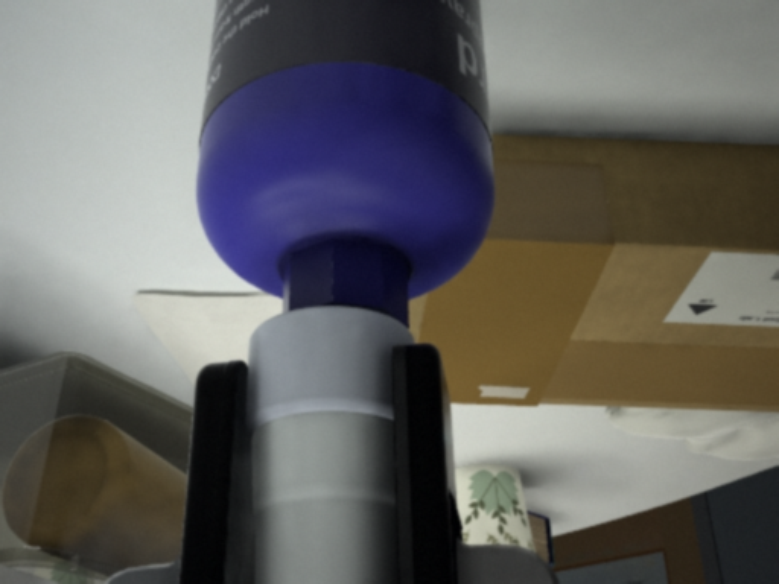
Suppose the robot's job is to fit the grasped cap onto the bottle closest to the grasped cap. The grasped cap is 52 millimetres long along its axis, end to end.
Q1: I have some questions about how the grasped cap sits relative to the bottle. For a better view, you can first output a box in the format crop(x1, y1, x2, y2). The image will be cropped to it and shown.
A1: crop(100, 164, 520, 584)
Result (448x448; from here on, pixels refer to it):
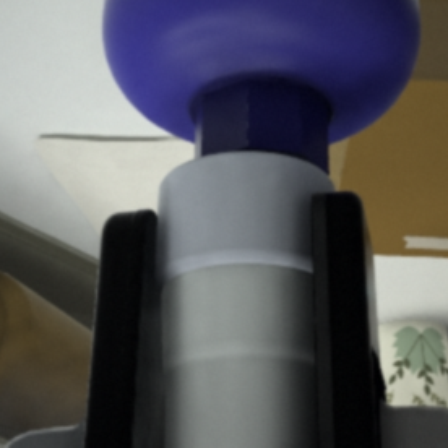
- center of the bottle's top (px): (260, 180)
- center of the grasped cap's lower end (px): (247, 190)
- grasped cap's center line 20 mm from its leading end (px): (246, 328)
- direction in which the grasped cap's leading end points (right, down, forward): [-0.02, -0.88, 0.47]
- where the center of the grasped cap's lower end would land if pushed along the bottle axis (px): (247, 178)
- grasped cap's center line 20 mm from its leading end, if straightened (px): (244, 327)
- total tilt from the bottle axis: 1°
